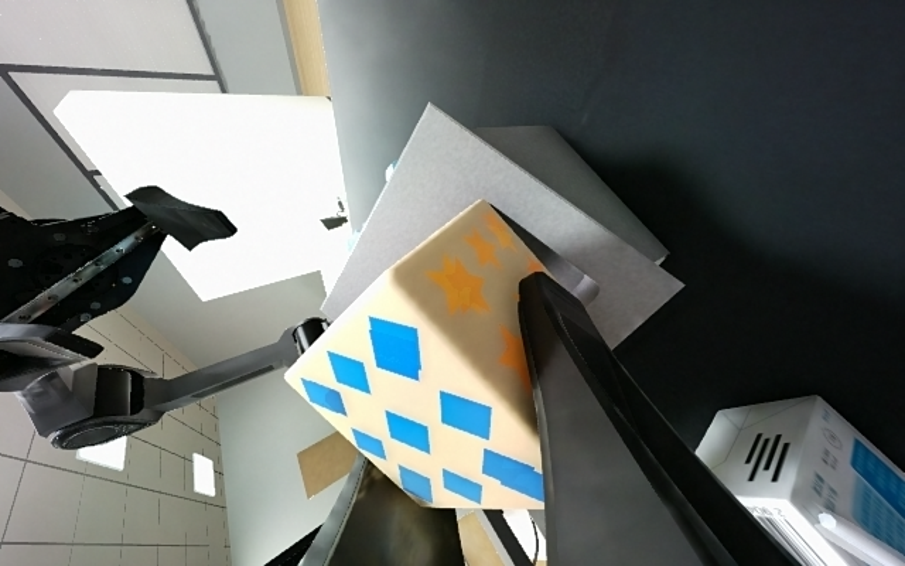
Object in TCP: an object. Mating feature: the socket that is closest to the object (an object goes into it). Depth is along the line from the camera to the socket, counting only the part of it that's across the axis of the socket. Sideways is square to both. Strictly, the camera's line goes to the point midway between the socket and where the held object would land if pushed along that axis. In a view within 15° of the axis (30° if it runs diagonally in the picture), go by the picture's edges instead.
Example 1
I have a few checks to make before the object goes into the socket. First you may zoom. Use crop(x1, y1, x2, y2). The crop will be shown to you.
crop(330, 30, 750, 450)
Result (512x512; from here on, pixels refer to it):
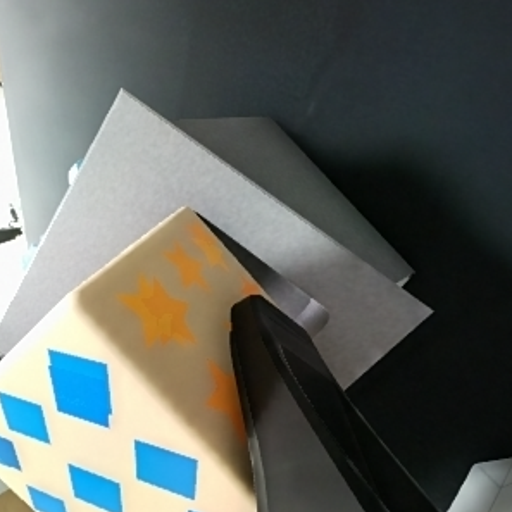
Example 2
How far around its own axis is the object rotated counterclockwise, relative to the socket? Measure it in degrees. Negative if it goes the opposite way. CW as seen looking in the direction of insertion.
-13
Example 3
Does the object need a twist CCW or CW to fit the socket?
It needs a 13° twist CCW.
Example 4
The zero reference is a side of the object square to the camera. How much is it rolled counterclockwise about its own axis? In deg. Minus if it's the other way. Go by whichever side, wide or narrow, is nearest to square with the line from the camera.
-23
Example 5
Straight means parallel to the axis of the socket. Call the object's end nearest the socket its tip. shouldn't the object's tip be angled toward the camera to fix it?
no
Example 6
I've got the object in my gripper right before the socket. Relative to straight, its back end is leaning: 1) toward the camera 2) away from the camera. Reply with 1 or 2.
2
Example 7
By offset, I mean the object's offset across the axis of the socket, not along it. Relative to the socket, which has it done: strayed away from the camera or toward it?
toward
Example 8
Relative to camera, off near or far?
Near
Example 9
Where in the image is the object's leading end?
(185, 329)
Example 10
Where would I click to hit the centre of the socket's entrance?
(200, 327)
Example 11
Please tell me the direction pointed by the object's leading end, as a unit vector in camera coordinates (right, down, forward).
[0.37, -0.46, 0.81]
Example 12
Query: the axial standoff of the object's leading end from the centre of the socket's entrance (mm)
12 mm
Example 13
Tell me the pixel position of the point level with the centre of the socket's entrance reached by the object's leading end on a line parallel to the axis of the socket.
(190, 319)
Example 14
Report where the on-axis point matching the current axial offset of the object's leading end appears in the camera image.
(196, 338)
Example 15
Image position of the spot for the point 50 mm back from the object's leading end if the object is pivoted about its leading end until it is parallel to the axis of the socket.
(141, 412)
